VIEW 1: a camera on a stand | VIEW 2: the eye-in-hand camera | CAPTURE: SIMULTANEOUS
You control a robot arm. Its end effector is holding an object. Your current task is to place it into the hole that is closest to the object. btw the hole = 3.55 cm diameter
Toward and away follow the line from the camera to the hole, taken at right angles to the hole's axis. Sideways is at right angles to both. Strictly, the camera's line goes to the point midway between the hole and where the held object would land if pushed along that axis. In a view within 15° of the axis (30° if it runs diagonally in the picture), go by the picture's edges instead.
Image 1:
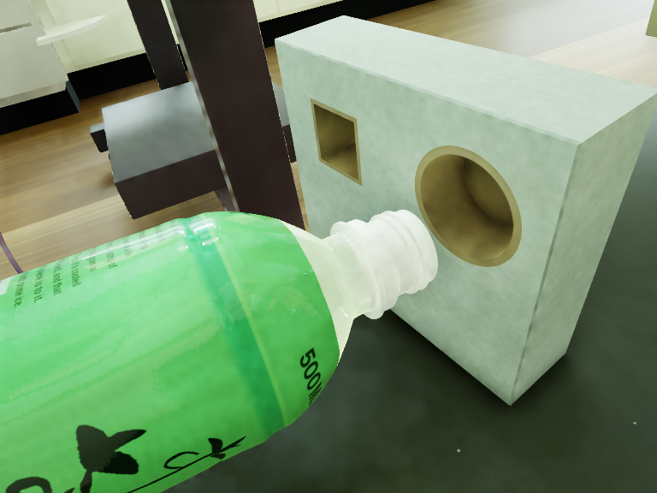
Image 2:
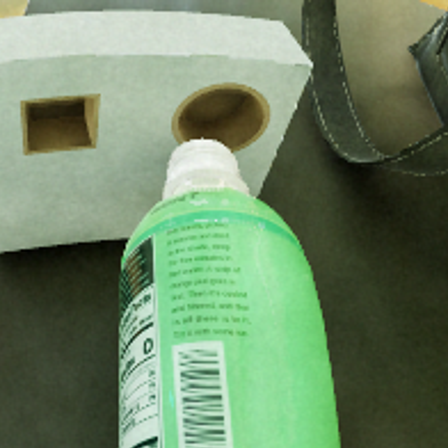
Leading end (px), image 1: (414,245)
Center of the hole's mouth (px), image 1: (462,208)
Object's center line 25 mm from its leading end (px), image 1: (348,273)
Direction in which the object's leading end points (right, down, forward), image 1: [0.89, -0.36, 0.29]
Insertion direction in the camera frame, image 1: [0.79, -0.47, 0.40]
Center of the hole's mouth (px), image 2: (221,121)
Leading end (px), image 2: (201,161)
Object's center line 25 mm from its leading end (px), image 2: (206,202)
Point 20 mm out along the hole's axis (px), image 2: (235,152)
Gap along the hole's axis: 11.6 mm
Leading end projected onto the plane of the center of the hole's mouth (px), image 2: (194,143)
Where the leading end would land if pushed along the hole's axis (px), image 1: (439,229)
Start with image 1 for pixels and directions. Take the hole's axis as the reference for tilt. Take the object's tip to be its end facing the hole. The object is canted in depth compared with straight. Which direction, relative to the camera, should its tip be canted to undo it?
Away from the camera
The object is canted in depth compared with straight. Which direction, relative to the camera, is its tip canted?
Toward the camera
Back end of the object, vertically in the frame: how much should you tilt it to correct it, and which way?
9°, down
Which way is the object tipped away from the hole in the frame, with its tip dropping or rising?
dropping
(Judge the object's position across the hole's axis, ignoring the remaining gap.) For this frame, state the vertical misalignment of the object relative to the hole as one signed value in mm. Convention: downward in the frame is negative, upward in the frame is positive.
-1.5 mm
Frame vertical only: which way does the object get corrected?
Toward the top
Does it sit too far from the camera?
Yes.
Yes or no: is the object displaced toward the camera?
No
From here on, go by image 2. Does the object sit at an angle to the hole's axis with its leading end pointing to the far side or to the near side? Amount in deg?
6 degrees to the far side
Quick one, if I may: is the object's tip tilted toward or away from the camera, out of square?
Away
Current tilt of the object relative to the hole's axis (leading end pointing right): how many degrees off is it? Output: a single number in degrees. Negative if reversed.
+9
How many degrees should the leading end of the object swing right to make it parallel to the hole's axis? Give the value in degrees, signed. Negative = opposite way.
-9
